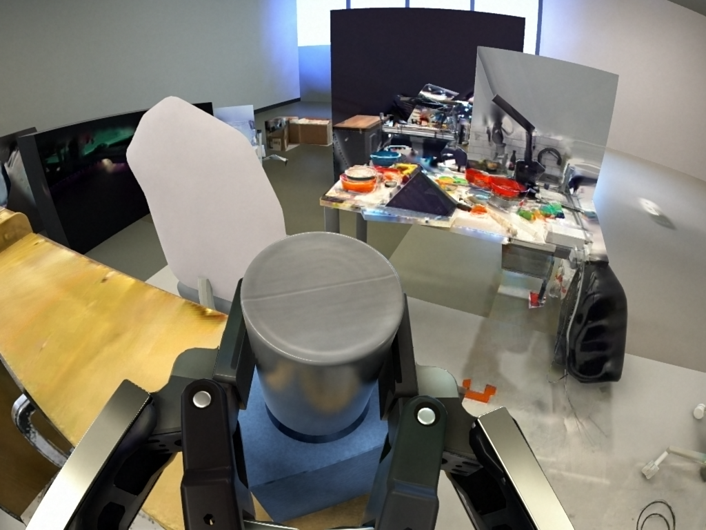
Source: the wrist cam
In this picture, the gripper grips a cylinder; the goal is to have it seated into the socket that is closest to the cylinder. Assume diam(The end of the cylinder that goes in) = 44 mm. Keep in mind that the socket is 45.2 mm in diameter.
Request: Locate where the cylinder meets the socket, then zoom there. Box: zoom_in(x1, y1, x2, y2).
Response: zoom_in(120, 140, 480, 500)
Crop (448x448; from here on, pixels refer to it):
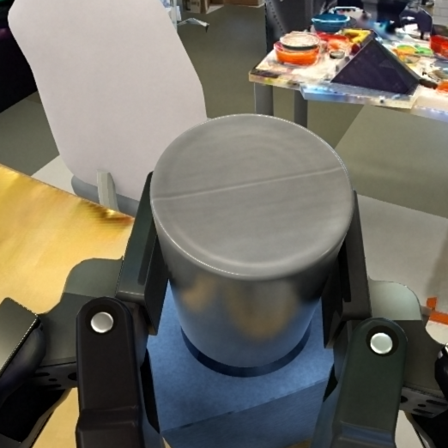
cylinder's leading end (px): [243, 303]
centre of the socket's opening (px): [245, 319]
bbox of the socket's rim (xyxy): [180, 270, 311, 376]
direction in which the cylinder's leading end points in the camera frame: [-0.13, 0.67, 0.73]
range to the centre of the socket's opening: 15.3 cm
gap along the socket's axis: 9 mm
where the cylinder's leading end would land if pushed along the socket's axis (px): [245, 319]
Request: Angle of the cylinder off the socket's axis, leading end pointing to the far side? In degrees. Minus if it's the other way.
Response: 14
